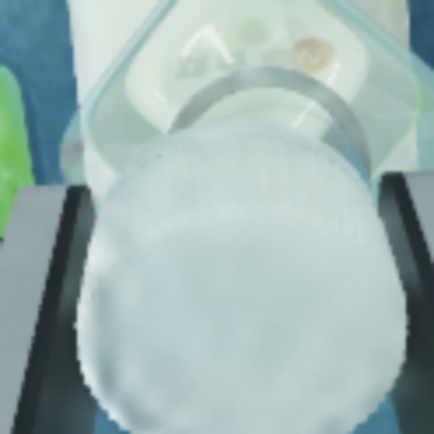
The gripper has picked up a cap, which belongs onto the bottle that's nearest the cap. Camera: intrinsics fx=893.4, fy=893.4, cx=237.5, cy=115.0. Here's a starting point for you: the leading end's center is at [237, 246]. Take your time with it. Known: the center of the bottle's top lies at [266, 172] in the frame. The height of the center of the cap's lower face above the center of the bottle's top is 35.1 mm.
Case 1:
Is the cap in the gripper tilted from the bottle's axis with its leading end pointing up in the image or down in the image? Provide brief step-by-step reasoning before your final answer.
Leading end at [237, 246]
10 mm back along its center line: [240, 301]
If it were straight, that would be at [239, 277]
The difference has a component of 25.2 px down in the image
At about 9.37 px/mm, that's 25.2 / 9.37 = 2.7 mm
Its back end leans asin(2.7 / 10) = 16° that way, so its leading end points up in the image
So: up

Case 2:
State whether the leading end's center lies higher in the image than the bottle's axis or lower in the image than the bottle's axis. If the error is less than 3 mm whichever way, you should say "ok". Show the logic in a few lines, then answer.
Leading end at [237, 246], bottle at [266, 172]
Gap along the axis ≈ 35.1 mm
Pushed straight on, it lands at [234, 172]
Its miss has a component of 0.4 px up in the image
Scale that way ≈ 6.46 px/mm
Offset = 0.4 / 6.46 = 0.1 mm
So: ok
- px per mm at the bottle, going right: 6.6
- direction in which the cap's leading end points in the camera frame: [-0.03, -0.43, 0.90]
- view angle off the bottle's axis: 14°
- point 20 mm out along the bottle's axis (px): [273, 209]
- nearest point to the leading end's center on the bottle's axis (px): [280, 246]
